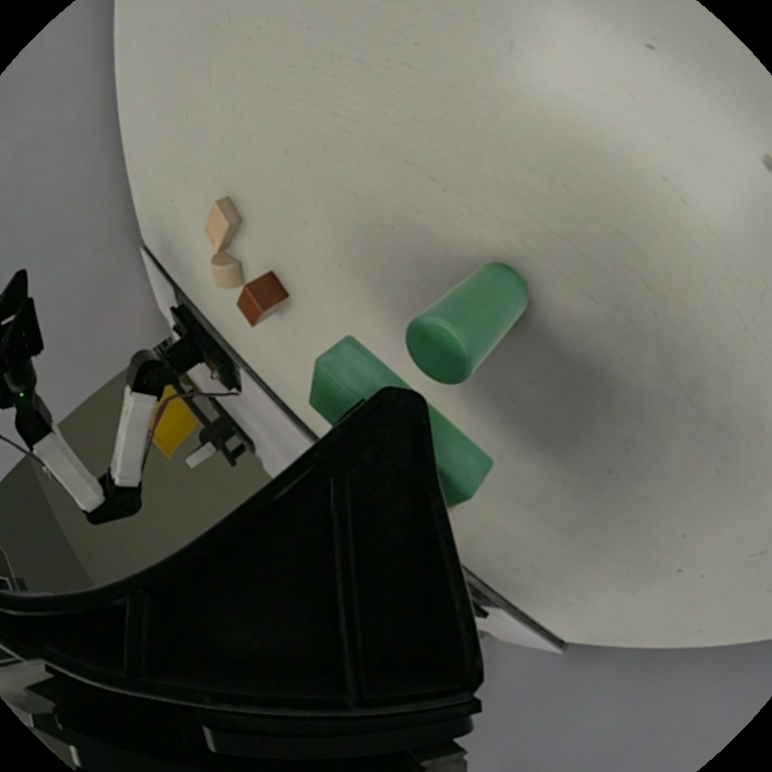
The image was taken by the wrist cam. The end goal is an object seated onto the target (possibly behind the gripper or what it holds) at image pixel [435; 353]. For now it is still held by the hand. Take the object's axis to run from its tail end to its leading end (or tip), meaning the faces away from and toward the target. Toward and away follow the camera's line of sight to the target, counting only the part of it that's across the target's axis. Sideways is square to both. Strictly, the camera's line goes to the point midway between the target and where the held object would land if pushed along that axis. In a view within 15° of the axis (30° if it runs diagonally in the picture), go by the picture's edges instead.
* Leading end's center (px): (407, 414)
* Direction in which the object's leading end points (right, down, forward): [0.62, -0.58, 0.53]
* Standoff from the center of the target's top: 26 mm
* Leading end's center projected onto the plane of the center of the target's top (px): (447, 372)

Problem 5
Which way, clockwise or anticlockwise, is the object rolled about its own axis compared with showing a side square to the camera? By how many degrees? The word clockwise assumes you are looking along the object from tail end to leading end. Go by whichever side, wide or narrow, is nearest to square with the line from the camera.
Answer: 2.7° anticlockwise

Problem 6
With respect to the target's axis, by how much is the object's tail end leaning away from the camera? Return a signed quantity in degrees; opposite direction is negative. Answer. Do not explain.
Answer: 0.0

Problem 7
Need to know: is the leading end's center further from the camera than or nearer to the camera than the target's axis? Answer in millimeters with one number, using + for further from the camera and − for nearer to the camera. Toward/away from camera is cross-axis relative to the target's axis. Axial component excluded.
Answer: 3

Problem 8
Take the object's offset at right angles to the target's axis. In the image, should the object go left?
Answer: Yes

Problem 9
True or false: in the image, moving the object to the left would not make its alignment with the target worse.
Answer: True
